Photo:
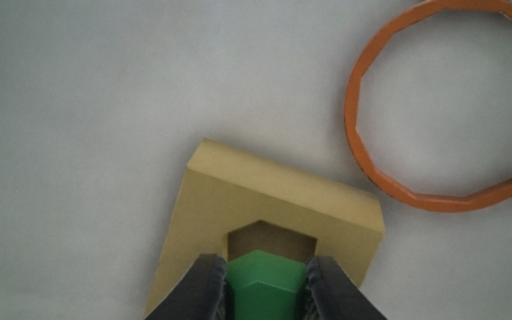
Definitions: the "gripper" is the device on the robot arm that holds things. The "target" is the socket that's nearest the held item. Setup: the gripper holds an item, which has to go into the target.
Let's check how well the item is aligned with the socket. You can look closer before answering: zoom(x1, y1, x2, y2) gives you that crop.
zoom(120, 110, 330, 320)
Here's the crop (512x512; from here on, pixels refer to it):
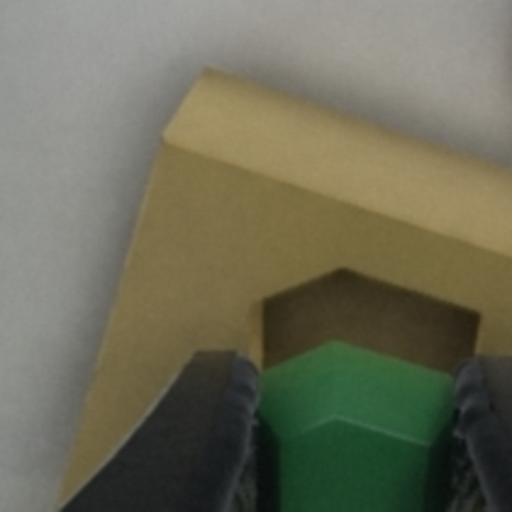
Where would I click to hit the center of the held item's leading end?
[350, 416]
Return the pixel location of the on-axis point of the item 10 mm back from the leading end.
[350, 463]
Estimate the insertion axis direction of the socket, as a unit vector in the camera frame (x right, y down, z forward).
[0.11, -0.33, 0.94]
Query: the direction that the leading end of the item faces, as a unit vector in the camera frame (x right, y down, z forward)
[0.01, -0.18, 0.98]
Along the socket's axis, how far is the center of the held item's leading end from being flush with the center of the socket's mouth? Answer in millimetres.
7.9 mm
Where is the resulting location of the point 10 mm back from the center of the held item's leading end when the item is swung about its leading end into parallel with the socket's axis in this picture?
[338, 480]
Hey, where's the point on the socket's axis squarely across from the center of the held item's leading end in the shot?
[350, 414]
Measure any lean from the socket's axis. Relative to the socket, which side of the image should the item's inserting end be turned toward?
Right
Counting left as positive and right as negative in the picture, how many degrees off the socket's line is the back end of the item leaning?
-4°
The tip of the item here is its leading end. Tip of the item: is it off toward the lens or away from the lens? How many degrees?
Away from the lens, 10°
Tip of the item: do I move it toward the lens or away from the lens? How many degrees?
Toward the lens, 10°
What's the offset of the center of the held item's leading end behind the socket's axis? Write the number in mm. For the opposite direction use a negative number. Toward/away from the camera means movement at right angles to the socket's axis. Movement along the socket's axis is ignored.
+0.3
